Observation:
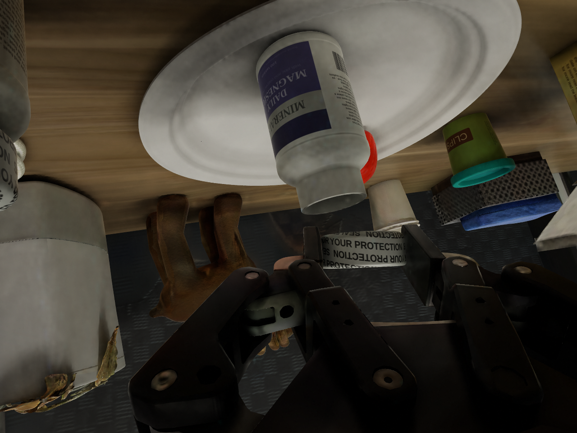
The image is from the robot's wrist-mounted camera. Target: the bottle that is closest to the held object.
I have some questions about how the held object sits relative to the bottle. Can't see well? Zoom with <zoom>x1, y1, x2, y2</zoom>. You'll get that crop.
<zoom>260, 110, 440, 290</zoom>
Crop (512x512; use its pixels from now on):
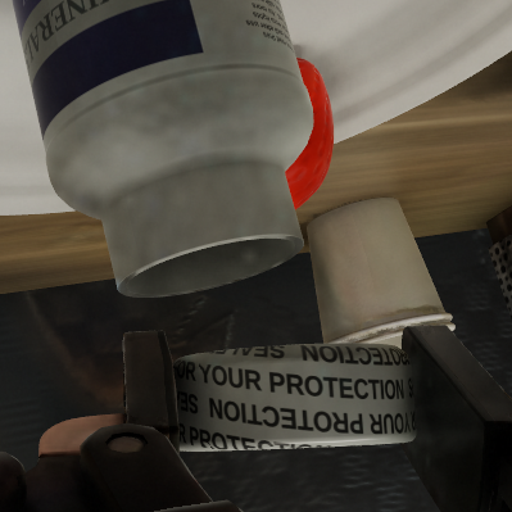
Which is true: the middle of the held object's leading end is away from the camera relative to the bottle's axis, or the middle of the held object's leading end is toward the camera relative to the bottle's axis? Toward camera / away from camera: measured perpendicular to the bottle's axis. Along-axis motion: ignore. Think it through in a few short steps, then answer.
Leading end at (284, 354), bottle at (210, 269)
Gap along the axis ≈ 16.5 mm
Pushed straight on, it lands at (260, 260)
Its miss has a component of 4.3 px away from the camera
Scale that way ≈ 1.3 px/mm
Offset = 4.3 / 1.3 = 3.3 mm
So: Away
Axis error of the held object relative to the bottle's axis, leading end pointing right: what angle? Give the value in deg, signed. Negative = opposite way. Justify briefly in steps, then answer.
Leading end at (284, 354)
10 mm back along its center line: (288, 414)
If it were straight, that would be at (300, 413)
The difference has a component of 11.2 px left
At about 6.17 px/mm, that's 11.2 / 6.17 = 1.8 mm
Its tail end leans asin(1.8 / 10) = 10° that way, so its leading end points right
So: +10
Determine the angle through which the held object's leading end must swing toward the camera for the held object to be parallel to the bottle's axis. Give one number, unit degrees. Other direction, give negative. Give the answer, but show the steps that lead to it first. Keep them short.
If it were straight, the held object would be seen about 83° from end-on
It's seen about 86° from end-on
Its tail end leans 86 - 83 = 3° away from the camera, so its leading end points toward the camera
So: -3
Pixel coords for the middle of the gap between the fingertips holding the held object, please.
(279, 380)
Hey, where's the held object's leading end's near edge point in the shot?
(284, 343)
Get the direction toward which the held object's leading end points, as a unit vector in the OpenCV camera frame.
[-0.04, -0.99, 0.14]
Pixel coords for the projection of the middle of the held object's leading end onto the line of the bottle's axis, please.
(234, 363)
